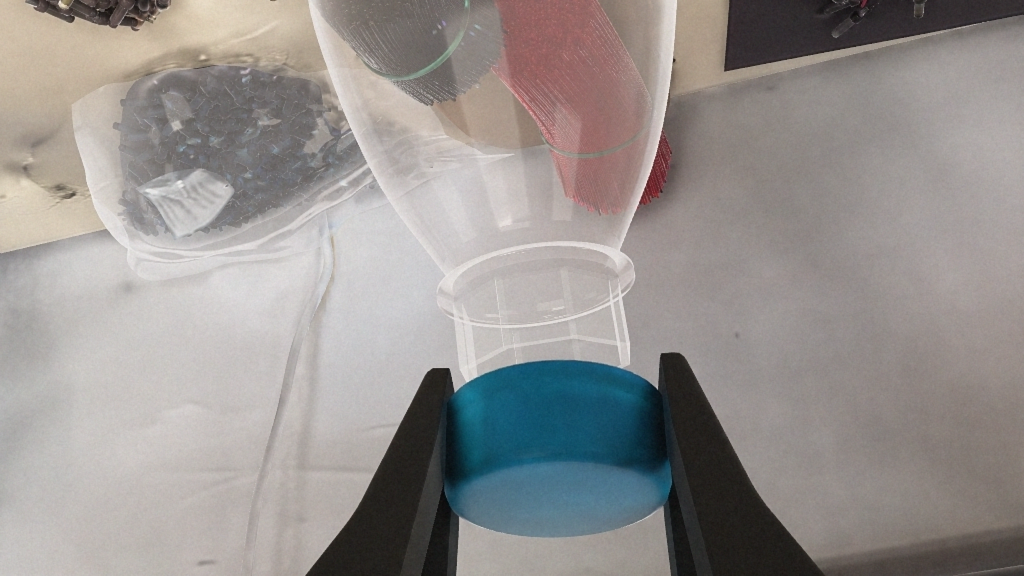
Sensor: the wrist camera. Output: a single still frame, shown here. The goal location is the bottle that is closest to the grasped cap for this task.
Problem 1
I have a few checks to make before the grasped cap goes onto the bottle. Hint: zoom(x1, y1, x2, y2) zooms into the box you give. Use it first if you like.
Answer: zoom(440, 226, 790, 576)
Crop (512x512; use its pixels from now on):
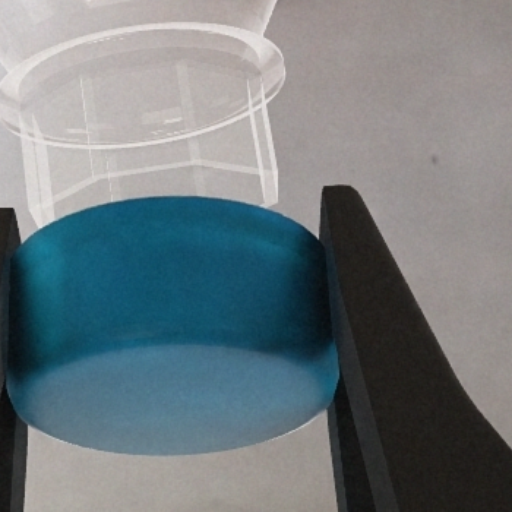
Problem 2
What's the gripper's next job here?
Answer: Tilt the grasped cap's back end 5 deg right and 11 deg to the far side, pivoting on its leading end. Then push it straight on.
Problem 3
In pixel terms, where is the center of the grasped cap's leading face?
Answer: (167, 271)
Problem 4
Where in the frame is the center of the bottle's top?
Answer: (156, 206)
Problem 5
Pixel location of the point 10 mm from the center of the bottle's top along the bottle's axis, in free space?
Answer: (169, 299)
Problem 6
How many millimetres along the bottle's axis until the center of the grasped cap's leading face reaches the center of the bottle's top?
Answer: 7 mm
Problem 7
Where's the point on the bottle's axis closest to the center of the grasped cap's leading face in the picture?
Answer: (165, 271)
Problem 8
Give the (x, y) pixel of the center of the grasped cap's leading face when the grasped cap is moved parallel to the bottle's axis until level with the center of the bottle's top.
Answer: (158, 206)
